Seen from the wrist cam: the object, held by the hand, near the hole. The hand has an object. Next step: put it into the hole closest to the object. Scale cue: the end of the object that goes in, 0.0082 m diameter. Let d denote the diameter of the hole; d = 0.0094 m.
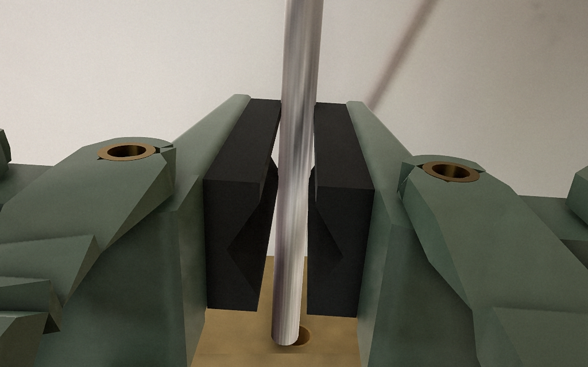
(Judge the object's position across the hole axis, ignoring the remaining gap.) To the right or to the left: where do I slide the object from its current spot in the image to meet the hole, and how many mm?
To the right, 3.1 mm
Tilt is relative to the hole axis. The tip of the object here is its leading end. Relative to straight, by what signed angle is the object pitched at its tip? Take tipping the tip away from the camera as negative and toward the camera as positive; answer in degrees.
-5°
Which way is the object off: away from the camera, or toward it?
toward
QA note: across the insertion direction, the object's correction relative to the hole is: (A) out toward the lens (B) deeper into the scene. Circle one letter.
B
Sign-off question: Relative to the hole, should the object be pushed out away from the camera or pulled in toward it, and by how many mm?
Out away from the camera, 1.8 mm
